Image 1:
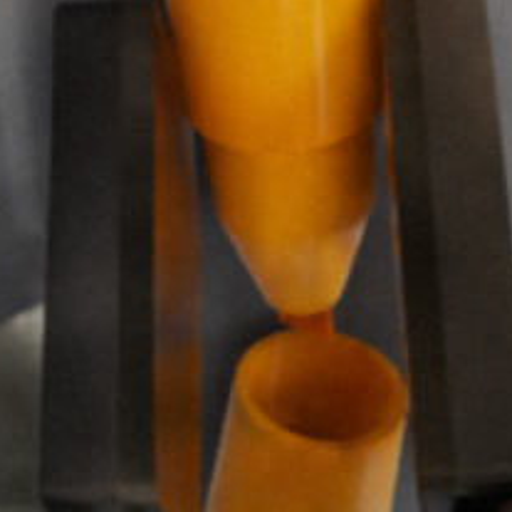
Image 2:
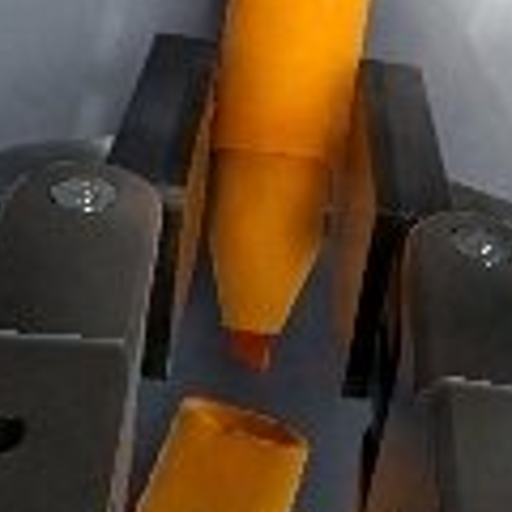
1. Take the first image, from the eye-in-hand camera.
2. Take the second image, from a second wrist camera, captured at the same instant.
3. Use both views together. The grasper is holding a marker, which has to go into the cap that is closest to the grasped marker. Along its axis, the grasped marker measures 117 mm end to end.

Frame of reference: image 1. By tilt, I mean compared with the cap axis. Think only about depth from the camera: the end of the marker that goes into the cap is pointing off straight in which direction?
Away from the camera
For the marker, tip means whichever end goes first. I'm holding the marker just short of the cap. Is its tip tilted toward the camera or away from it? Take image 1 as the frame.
Away from the camera.
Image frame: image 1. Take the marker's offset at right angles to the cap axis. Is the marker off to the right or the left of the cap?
It's off to the left.
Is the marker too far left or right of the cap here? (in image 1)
left
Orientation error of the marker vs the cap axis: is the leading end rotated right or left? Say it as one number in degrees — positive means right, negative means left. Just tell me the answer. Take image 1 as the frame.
11
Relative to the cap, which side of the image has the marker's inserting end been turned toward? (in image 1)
Right
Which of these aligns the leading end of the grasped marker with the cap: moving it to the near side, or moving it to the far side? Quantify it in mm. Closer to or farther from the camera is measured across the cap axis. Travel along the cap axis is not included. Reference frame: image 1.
0.3 mm to the near side
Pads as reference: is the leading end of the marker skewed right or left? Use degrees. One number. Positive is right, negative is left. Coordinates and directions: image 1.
0
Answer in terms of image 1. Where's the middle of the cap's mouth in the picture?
(321, 386)
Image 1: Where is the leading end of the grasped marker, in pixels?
(313, 333)
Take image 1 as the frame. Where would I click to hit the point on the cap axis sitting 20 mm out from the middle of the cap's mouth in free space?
(354, 213)
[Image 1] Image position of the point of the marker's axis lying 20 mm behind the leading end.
(296, 154)
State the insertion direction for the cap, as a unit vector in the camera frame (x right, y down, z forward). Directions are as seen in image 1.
[-0.10, 0.84, 0.53]
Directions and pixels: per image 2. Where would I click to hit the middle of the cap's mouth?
(246, 422)
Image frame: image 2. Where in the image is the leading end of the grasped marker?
(250, 370)
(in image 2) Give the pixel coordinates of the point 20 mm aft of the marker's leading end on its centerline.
(274, 206)
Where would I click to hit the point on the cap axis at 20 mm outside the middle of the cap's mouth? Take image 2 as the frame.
(302, 262)
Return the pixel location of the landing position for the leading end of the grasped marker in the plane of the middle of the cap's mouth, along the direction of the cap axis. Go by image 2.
(233, 417)
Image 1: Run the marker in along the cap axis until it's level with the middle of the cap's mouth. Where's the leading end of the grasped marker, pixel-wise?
(304, 380)
